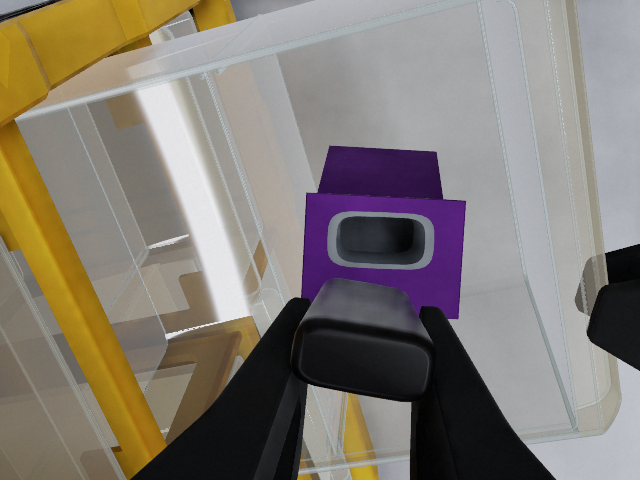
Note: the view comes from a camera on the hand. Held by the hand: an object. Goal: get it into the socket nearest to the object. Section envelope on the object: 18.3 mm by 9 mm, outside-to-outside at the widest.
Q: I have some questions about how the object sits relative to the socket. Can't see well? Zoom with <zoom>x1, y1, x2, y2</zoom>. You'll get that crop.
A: <zoom>240, 130, 530, 420</zoom>
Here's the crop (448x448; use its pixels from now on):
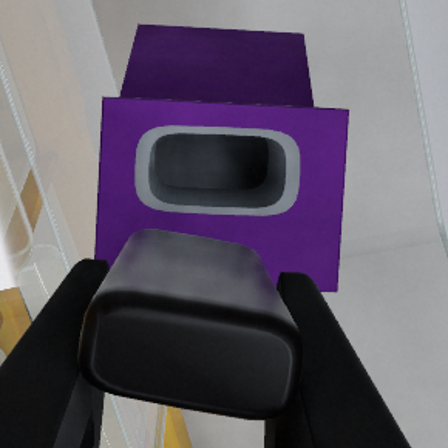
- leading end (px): (191,267)
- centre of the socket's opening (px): (217,170)
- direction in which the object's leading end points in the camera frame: [0.06, -0.04, 1.00]
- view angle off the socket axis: 4.1°
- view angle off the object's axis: 7.1°
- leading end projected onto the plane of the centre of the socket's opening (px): (191,252)
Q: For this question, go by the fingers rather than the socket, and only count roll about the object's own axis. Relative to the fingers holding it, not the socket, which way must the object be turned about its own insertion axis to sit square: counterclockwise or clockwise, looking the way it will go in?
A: Counterclockwise
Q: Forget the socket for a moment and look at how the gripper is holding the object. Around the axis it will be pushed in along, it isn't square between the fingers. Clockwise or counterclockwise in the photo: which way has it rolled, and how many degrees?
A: clockwise, 6.8 degrees
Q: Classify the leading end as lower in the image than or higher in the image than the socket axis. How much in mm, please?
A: 12.0 mm lower
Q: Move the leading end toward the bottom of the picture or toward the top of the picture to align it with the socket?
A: up
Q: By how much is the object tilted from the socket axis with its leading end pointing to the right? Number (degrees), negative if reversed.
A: 0.6
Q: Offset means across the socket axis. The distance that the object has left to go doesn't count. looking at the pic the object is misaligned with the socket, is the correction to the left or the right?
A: to the right
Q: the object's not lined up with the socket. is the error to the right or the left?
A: to the left
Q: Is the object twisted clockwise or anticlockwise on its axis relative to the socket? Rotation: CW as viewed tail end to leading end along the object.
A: clockwise
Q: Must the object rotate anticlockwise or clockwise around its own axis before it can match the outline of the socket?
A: anticlockwise
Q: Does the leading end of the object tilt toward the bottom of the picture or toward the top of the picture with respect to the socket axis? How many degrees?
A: 1.7° down
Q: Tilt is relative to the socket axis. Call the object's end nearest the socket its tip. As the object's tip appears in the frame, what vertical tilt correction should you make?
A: Tip tilted up
